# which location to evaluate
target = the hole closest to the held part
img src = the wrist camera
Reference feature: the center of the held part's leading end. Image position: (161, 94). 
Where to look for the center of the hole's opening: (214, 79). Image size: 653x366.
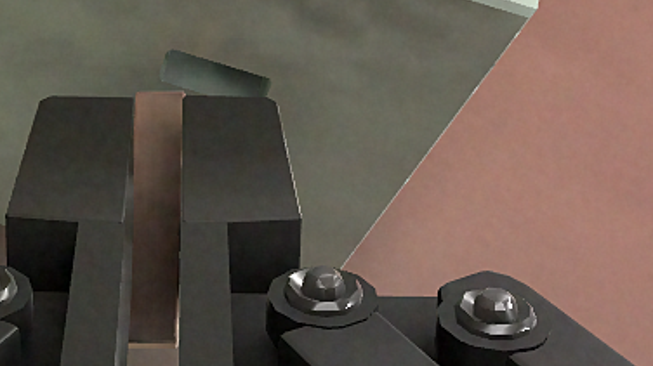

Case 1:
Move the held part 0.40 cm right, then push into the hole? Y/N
No. Tilt the held part's back end 12.3° left and 3.3° away from the camera, pivoting on its leading end. Twist it 12.6° clockwise, as seen from its back end. Then make that move, and push it straight in.
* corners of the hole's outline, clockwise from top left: (167, 47), (274, 79), (259, 110), (157, 79)
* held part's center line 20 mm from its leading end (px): (151, 325)
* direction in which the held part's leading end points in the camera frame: [0.04, -0.81, 0.58]
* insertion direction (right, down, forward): [0.25, -0.81, 0.54]
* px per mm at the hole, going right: 11.8
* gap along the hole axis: 0.25 cm
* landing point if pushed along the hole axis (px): (168, 68)
